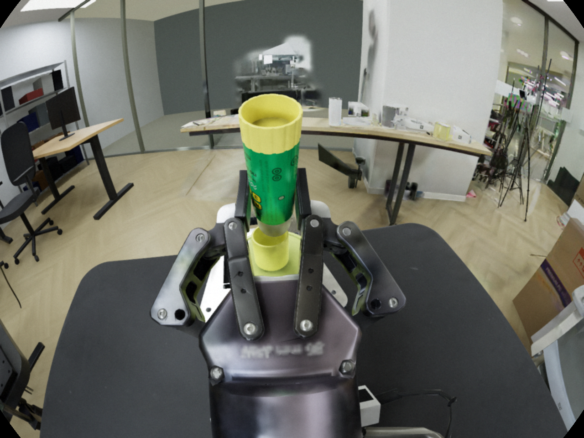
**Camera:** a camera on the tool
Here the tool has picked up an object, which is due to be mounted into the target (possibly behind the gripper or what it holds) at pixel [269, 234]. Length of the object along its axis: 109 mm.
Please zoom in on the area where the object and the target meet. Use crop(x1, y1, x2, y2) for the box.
crop(160, 100, 350, 290)
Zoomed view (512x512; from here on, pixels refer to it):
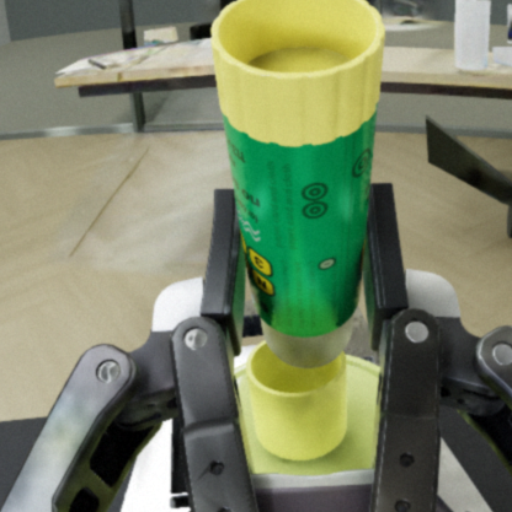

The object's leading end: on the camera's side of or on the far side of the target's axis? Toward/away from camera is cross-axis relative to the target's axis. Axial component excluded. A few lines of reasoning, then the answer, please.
Leading end at (307, 333), target at (295, 362)
Gap along the axis ≈ 6.7 mm
Pushed straight in, it lands at (308, 350)
Its miss has a component of 11.3 px away from the camera
Scale that way ≈ 2.07 px/mm
Offset = 11.3 / 2.07 = 5.5 mm
Final answer: far side

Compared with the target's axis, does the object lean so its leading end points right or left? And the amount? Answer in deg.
0°

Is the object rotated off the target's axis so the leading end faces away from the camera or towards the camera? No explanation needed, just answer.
away
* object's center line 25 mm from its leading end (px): (305, 289)
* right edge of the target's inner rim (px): (341, 359)
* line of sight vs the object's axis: 29°
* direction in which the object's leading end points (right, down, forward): [-0.04, 0.50, 0.86]
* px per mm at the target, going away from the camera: 2.1
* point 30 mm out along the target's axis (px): (289, 279)
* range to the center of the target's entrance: 19.8 cm
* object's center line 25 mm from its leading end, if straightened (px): (303, 263)
